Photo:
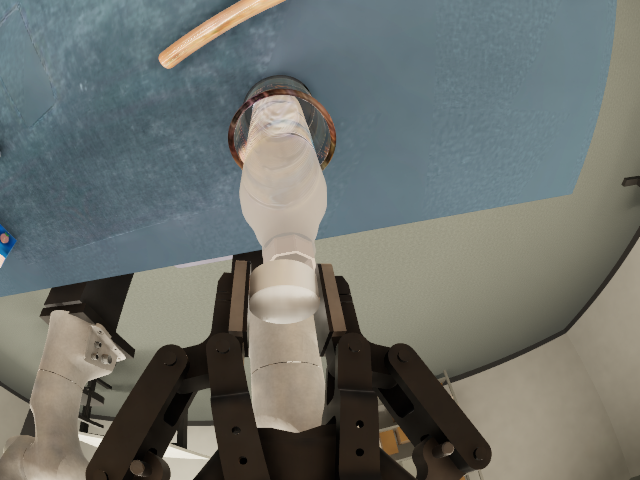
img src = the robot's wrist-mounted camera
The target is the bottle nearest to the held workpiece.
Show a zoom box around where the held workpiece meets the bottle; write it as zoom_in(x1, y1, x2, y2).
zoom_in(220, 210, 340, 330)
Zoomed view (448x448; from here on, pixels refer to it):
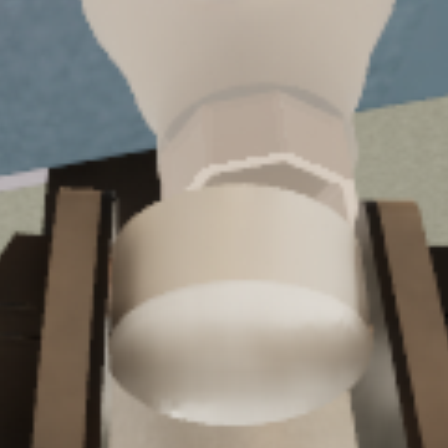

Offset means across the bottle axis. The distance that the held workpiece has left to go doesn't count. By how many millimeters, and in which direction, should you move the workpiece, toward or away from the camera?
2.0 mm toward the camera

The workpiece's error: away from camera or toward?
Away from the camera.

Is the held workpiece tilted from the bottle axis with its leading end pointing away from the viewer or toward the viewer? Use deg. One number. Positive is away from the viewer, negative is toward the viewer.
-3
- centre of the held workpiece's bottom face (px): (235, 267)
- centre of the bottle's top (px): (264, 225)
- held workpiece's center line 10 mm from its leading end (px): (238, 336)
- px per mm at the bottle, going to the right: 8.2
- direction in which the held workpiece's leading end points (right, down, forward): [-0.11, -0.71, 0.70]
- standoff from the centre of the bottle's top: 4.4 mm
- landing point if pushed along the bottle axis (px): (233, 239)
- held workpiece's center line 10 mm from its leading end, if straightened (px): (241, 333)
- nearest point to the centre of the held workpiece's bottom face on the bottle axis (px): (267, 253)
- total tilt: 4°
